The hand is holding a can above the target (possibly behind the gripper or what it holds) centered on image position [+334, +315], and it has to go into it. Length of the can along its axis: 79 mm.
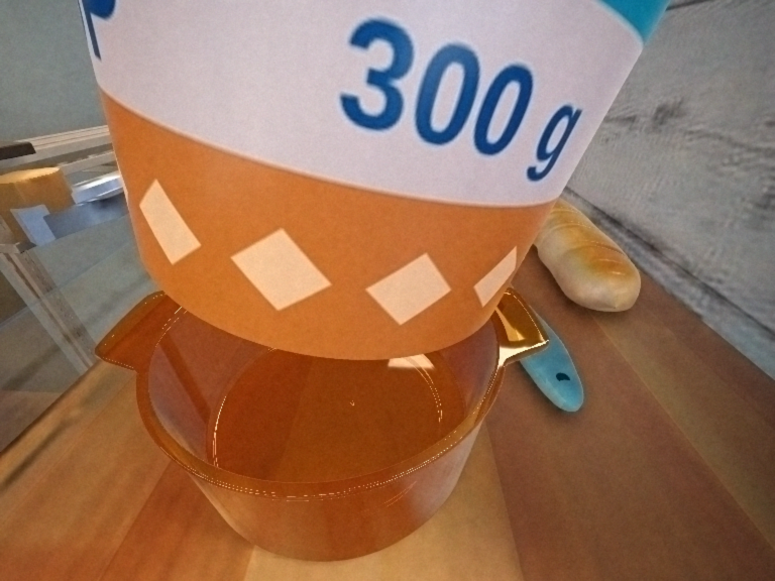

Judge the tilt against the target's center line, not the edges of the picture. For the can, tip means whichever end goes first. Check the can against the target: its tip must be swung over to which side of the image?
Right

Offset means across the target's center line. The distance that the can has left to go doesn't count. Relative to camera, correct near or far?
Far

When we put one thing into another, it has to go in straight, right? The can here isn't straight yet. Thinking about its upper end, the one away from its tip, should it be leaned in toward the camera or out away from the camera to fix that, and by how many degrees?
Out away from the camera, 4.3 degrees.

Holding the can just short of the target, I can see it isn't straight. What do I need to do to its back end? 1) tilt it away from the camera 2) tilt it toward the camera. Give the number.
1

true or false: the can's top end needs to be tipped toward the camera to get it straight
false

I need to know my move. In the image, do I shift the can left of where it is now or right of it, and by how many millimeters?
Left of it, 3.2 mm
